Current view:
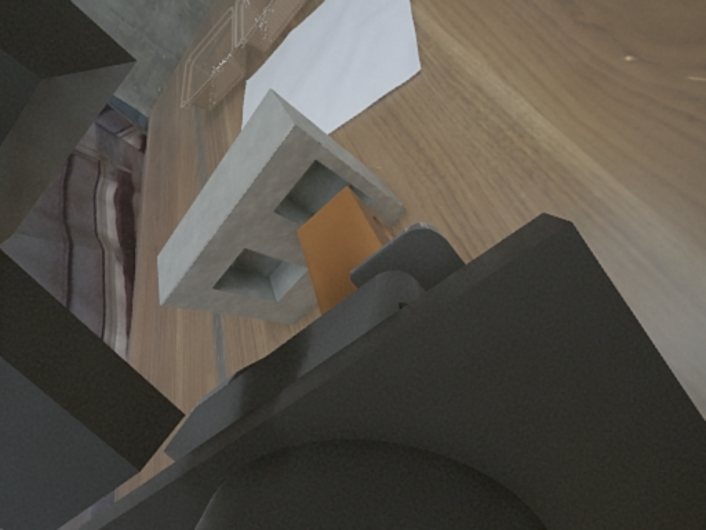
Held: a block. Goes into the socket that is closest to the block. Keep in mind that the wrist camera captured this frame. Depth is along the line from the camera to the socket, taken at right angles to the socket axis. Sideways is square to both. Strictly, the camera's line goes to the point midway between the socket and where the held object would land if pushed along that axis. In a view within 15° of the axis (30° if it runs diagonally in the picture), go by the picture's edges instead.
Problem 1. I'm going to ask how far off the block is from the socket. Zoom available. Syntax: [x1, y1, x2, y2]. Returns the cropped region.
[240, 70, 470, 300]
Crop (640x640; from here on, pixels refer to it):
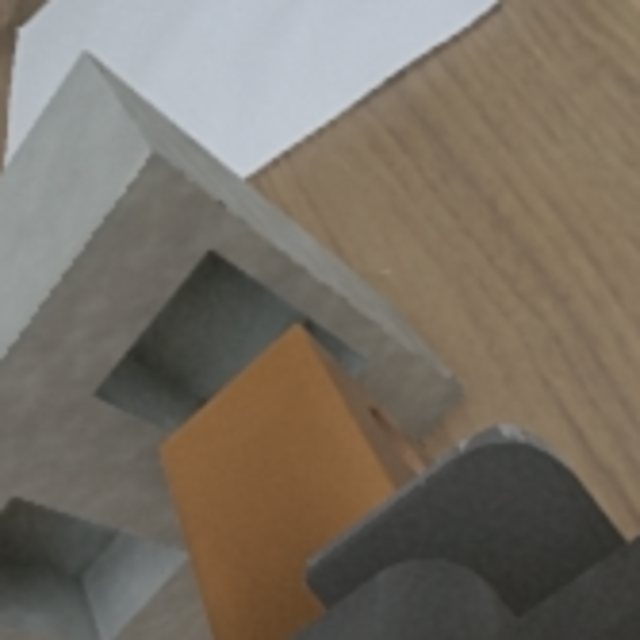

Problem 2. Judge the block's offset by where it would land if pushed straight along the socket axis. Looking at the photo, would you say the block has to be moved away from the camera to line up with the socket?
No

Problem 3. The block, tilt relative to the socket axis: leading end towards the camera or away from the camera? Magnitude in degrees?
away, 8 deg

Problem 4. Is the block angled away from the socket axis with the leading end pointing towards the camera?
no

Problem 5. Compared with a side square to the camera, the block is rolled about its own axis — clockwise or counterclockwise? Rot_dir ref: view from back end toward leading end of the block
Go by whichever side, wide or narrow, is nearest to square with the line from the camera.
counterclockwise

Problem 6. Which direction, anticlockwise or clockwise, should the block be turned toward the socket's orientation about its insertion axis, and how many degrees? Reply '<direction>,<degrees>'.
anticlockwise,7

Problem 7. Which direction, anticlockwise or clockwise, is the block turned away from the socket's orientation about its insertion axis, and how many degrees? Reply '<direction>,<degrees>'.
clockwise,7

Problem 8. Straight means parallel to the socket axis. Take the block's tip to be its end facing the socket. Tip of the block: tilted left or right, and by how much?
Right by 4°

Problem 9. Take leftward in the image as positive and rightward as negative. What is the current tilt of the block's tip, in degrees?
-4°
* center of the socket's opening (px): [240, 377]
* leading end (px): [304, 452]
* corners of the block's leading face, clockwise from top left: [155, 446], [295, 317], [433, 457], [311, 558]
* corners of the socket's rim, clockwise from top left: [209, 247], [370, 361], [264, 475], [91, 395]
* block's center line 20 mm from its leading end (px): [332, 510]
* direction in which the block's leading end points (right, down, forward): [-0.30, -0.66, 0.69]
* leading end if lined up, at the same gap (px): [275, 434]
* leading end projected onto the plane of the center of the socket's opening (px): [269, 396]
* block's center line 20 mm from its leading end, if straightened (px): [343, 515]
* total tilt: 9 deg
